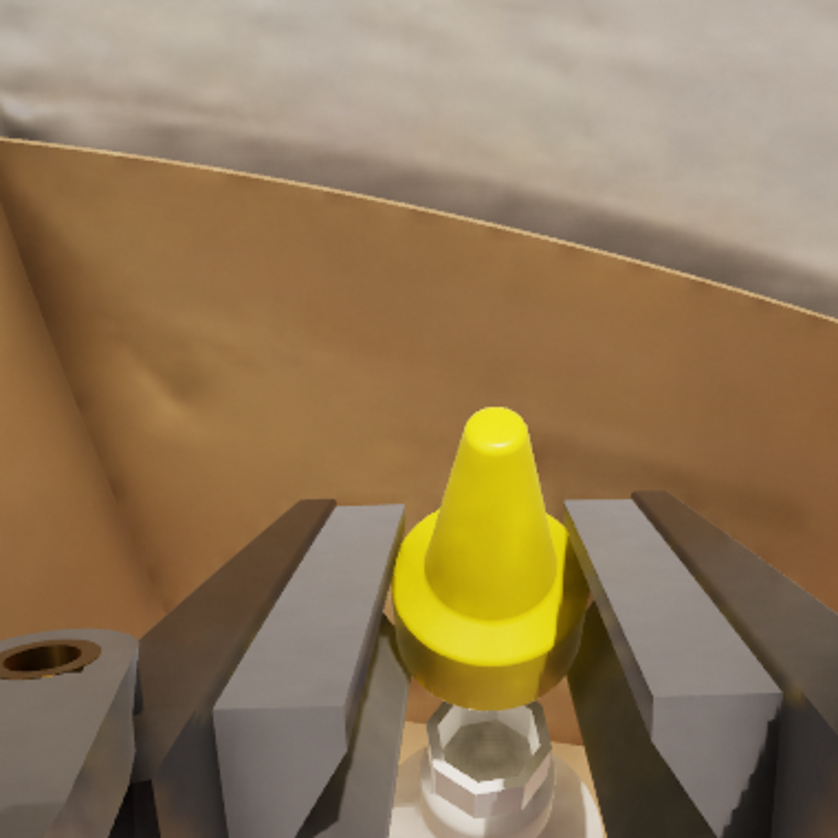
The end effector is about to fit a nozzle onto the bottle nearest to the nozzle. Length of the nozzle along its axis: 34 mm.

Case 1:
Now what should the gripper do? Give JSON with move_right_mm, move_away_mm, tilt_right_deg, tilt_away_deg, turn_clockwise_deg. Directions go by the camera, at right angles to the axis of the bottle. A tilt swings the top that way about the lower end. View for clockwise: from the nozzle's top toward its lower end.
{"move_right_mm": 0.4, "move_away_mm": -4.4, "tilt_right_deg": 0, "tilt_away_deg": 0, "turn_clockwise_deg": 0}
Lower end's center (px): x=488, y=631
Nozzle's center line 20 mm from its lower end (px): x=492, y=524
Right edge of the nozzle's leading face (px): x=580, y=634
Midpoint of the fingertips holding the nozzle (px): x=486, y=590
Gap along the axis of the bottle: 17.5 mm
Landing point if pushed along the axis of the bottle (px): x=486, y=703
